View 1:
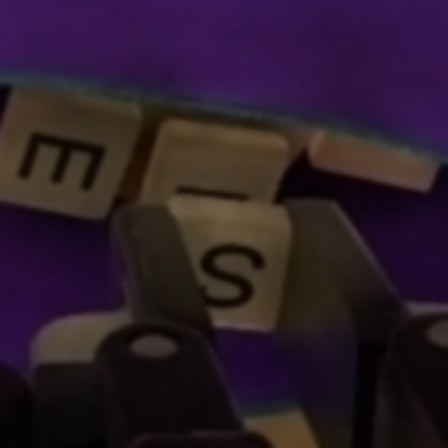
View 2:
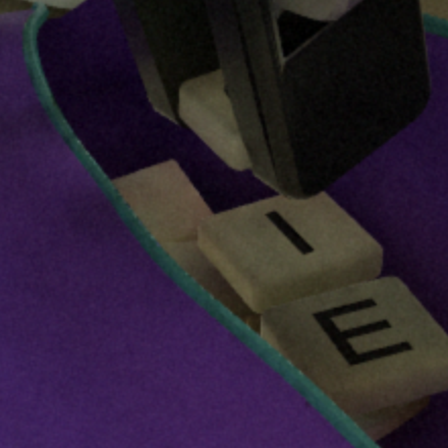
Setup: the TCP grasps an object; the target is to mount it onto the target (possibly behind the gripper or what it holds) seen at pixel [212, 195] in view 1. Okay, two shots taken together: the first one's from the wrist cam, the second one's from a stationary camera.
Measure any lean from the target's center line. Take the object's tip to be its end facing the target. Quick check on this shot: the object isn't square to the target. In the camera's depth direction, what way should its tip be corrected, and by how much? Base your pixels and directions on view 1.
Away from the camera, 3°
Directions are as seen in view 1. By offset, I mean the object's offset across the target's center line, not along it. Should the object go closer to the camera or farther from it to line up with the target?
Farther
